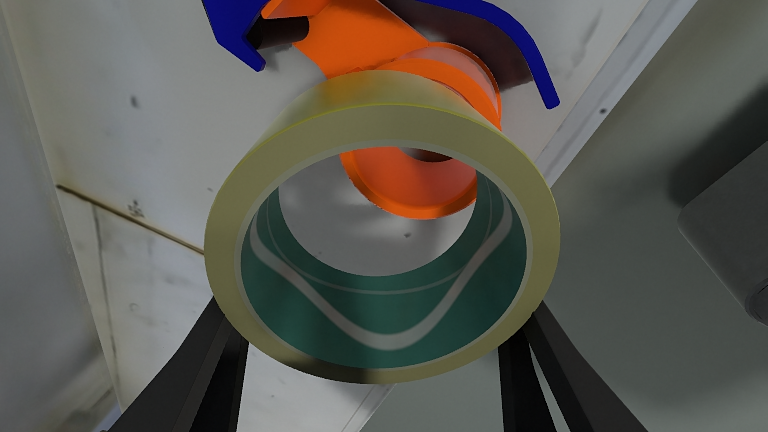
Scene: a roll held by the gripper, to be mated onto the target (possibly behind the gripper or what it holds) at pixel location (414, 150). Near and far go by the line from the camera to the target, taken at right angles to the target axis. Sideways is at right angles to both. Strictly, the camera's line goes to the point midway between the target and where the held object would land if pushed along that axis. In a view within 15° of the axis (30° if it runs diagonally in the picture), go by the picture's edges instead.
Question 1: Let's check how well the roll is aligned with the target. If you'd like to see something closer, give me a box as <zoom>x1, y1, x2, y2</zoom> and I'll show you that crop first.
<zoom>180, 30, 550, 400</zoom>
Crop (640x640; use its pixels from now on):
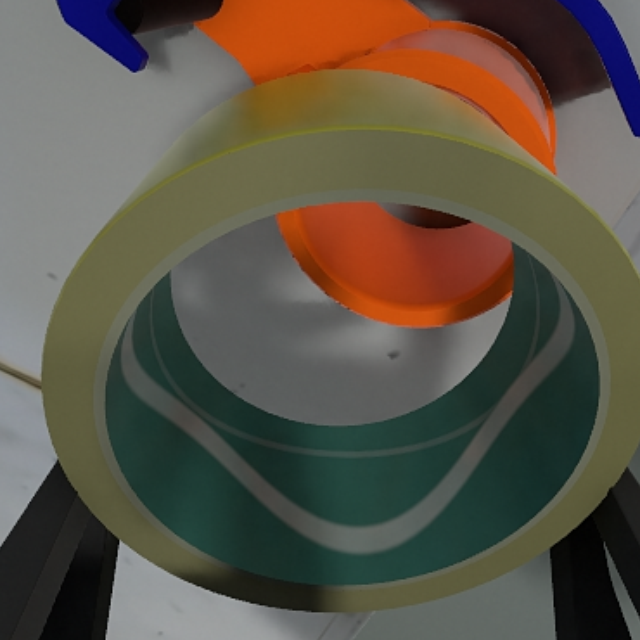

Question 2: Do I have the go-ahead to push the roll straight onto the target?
Not yet. Tilt the roll's back end 16° to the left and 9° further from the camera, pivoting on its leading end. Move the roll 2.7 mm to the right and 11.3 mm nearer to the camera. Then slide it straight on.

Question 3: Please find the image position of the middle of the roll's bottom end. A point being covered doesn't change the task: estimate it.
(344, 296)

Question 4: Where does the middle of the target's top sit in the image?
(404, 208)

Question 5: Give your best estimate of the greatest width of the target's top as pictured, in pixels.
289

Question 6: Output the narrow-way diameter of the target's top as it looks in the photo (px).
272

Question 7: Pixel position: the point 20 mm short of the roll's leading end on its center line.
(349, 345)

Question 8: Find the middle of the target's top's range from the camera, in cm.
15.3 cm

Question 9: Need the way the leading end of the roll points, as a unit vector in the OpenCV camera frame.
[-0.05, -0.52, 0.85]

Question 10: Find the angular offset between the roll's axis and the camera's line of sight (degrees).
29

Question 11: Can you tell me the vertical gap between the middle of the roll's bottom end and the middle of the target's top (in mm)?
32.3

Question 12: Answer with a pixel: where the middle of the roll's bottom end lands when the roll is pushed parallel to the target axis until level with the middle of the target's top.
(377, 237)

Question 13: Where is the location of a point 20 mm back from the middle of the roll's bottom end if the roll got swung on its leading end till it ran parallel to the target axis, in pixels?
(317, 345)
